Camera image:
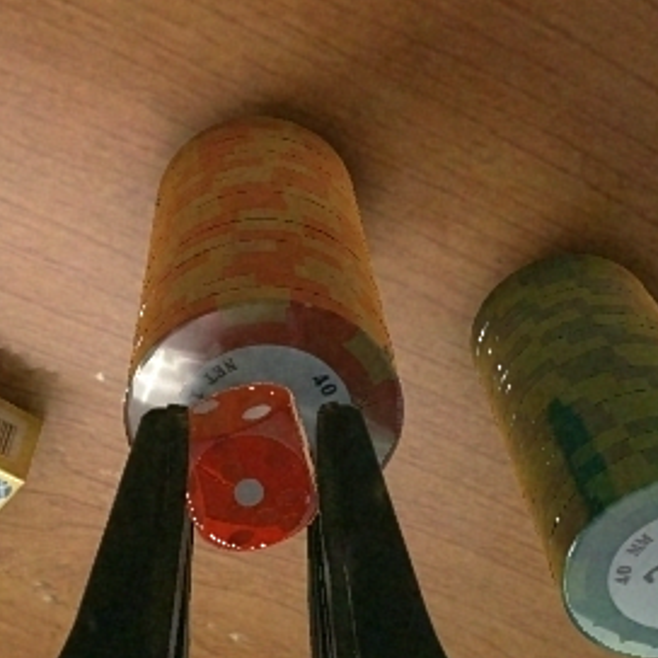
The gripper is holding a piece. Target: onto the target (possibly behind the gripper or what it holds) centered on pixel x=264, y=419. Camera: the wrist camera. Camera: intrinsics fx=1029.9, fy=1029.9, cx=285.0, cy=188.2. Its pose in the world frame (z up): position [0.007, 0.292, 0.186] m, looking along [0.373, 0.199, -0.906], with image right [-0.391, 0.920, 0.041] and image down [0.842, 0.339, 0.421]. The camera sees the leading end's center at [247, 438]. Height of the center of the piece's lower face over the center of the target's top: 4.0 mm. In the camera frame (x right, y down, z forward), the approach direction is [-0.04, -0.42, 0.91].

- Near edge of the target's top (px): [262, 298]
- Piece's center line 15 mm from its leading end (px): [248, 489]
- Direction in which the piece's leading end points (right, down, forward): [-0.05, -0.18, 0.98]
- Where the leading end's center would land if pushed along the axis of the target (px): [247, 420]
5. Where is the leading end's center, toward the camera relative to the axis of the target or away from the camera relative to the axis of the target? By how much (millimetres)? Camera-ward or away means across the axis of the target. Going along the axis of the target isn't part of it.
0 mm
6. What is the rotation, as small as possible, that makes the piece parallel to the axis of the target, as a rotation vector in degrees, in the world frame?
[-5, 14, 0]
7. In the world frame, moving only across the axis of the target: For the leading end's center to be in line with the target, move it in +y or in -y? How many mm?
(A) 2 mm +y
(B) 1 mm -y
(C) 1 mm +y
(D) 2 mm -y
A
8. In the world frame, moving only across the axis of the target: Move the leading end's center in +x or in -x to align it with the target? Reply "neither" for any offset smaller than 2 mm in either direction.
neither
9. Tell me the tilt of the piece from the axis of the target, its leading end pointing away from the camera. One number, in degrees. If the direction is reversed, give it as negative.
14.7
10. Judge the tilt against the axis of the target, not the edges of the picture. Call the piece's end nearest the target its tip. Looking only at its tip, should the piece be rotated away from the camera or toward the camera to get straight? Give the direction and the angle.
Toward the camera, 14.7°
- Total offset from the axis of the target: 2 mm
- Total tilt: 14.7°
